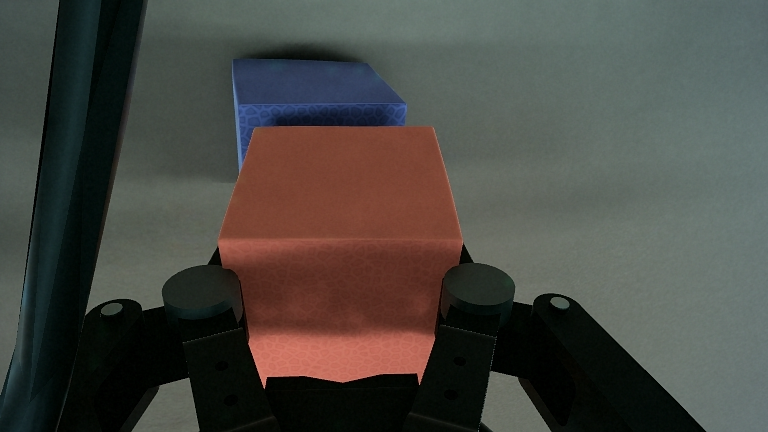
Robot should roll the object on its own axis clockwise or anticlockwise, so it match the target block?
clockwise

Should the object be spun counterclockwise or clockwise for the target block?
Clockwise

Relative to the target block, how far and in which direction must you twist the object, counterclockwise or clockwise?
Twist it 2.8° clockwise.

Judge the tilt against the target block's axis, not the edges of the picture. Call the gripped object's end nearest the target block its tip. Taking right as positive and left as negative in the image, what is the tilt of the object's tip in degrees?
12.7°

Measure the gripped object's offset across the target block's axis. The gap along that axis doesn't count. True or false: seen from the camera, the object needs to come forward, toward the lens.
True

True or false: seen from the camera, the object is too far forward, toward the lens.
False

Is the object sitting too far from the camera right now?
Yes

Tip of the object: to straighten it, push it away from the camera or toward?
Away

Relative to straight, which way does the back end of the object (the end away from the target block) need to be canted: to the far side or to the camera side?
Camera side

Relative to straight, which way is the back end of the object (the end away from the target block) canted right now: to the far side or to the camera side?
Far side

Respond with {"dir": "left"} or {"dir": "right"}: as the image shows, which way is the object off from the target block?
{"dir": "right"}

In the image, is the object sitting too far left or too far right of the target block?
Right
